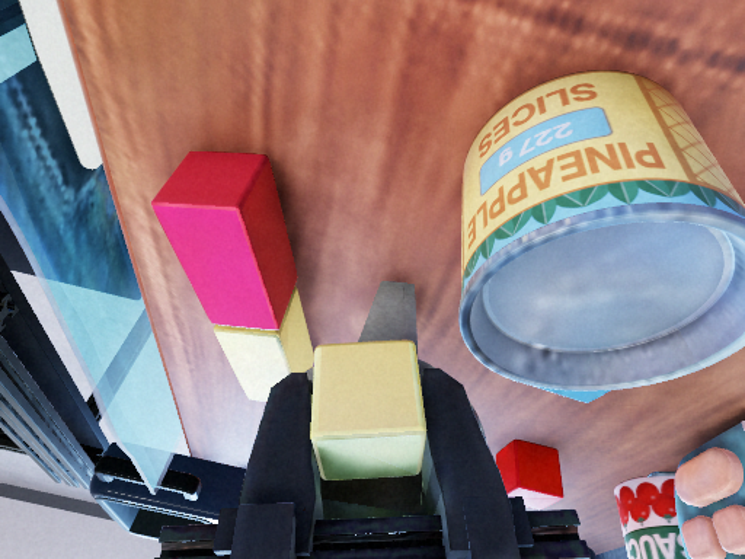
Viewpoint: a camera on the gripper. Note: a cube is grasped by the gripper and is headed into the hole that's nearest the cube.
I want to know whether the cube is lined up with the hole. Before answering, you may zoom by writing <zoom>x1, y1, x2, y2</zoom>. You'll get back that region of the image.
<zoom>250, 269, 540, 559</zoom>
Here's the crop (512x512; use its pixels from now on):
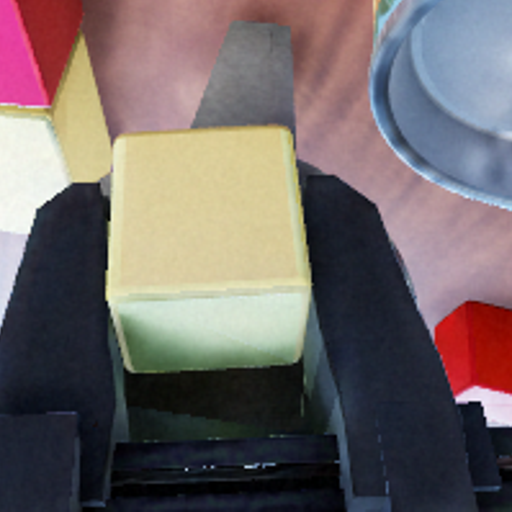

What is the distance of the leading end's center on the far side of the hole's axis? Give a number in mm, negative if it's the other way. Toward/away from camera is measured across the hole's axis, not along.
4.6

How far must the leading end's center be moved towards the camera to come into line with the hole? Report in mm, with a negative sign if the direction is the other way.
4.6

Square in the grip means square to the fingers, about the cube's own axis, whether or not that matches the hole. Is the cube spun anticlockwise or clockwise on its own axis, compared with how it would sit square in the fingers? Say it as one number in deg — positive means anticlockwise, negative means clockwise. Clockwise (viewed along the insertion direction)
1

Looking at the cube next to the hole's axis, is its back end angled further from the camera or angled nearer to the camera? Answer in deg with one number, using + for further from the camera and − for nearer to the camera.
1

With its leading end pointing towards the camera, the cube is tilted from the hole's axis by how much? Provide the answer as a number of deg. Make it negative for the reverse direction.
1

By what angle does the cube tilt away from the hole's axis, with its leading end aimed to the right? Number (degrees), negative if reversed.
-1

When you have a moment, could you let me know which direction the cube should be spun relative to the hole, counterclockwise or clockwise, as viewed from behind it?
Clockwise

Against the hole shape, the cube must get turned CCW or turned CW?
CW

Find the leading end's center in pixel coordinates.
[210, 288]

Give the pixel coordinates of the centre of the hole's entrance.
[212, 315]

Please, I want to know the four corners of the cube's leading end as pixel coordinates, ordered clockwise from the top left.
[131, 219], [282, 211], [301, 367], [125, 376]

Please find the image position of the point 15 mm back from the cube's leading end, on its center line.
[207, 247]

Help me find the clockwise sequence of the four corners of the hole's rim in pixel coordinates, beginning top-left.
[139, 217], [316, 240], [300, 433], [94, 400]

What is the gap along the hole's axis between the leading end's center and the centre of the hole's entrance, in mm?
0.8

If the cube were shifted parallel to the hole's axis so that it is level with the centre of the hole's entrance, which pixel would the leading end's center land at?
[210, 290]
